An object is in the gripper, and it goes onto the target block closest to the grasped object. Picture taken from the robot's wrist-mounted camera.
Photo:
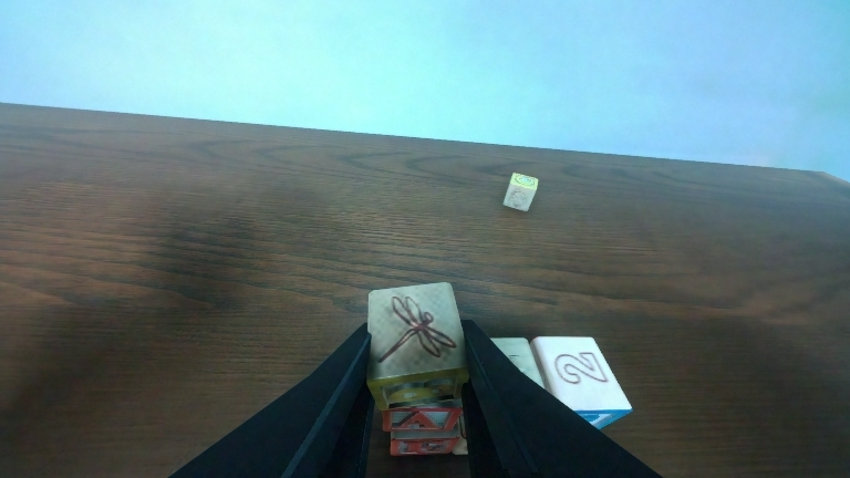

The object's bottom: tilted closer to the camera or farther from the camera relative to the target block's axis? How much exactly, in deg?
Farther, 4 degrees
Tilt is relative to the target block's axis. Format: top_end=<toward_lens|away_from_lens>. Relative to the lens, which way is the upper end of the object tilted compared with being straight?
top_end=toward_lens
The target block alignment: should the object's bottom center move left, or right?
Right
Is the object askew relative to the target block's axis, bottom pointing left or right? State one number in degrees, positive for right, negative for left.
6
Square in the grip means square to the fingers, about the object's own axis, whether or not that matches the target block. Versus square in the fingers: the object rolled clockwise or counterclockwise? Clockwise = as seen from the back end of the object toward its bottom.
Counterclockwise
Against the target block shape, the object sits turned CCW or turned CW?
CCW
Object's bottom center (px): (417, 362)
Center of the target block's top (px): (422, 365)
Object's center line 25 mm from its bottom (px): (415, 331)
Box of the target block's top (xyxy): [382, 330, 463, 408]
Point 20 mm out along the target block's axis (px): (427, 340)
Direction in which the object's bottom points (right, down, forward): [0.01, 0.72, 0.69]
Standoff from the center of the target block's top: 3.2 mm
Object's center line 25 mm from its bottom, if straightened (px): (423, 328)
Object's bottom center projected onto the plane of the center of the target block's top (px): (416, 365)
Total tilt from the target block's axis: 7 degrees
